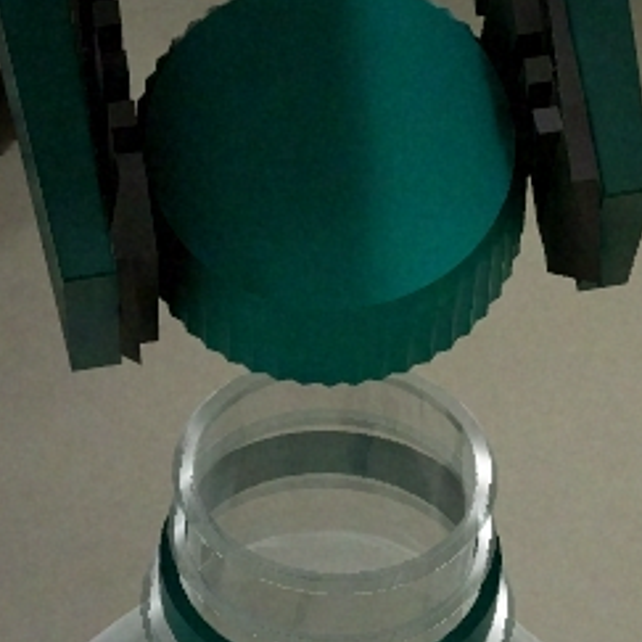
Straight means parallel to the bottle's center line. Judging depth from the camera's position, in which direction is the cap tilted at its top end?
Toward the camera's position

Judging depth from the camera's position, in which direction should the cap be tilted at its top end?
Away from the camera's position

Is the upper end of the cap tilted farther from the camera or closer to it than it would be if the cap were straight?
closer

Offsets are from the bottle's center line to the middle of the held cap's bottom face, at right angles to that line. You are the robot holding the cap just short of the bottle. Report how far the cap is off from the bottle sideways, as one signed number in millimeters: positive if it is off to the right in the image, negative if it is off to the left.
-1.8 mm

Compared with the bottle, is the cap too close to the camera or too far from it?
Too far

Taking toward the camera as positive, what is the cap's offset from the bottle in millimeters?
-2.4 mm
